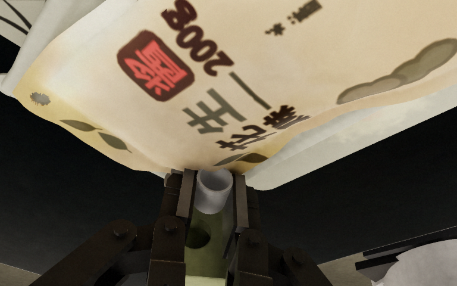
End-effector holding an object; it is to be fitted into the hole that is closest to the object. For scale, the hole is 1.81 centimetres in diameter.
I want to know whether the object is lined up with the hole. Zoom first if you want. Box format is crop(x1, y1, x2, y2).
crop(160, 150, 260, 250)
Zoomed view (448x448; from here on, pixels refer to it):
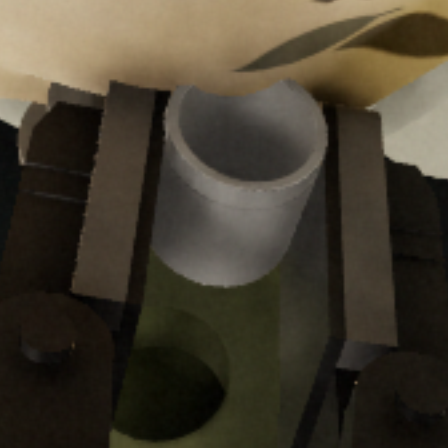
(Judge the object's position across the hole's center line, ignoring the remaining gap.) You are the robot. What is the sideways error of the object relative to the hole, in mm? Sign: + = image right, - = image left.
+6 mm
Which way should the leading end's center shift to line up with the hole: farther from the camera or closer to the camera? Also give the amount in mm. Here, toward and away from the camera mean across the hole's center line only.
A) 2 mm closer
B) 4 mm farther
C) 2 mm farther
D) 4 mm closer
D
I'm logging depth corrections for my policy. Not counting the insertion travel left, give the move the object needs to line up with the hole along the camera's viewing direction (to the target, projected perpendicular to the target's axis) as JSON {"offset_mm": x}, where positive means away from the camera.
{"offset_mm": -4}
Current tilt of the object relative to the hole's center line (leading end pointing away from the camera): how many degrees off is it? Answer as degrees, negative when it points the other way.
-6
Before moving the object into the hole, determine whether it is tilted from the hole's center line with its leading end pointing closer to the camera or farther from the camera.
closer
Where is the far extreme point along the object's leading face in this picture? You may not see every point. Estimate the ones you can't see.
(215, 166)
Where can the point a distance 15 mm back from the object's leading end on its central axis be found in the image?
(240, 146)
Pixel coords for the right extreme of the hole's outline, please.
(230, 373)
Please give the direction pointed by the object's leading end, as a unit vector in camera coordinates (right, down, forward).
[-0.22, 0.68, 0.70]
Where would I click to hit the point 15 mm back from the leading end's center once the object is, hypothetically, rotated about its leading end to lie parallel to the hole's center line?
(219, 156)
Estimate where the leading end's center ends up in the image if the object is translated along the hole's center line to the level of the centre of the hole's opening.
(207, 346)
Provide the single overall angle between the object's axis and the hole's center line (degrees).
10°
